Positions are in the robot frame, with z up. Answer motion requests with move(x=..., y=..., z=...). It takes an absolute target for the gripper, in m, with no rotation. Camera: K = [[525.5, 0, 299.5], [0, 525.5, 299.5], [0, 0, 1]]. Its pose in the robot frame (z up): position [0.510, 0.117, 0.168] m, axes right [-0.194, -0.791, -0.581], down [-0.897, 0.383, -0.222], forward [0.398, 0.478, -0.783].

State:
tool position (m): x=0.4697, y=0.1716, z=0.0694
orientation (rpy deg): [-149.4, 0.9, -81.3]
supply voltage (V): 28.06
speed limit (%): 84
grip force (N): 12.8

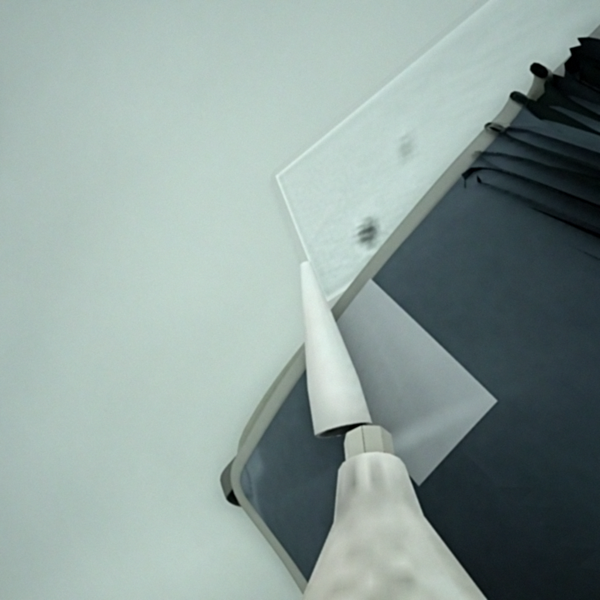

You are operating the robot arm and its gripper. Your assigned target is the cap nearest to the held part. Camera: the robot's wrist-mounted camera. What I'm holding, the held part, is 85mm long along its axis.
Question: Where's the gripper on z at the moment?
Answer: 0.0694 m
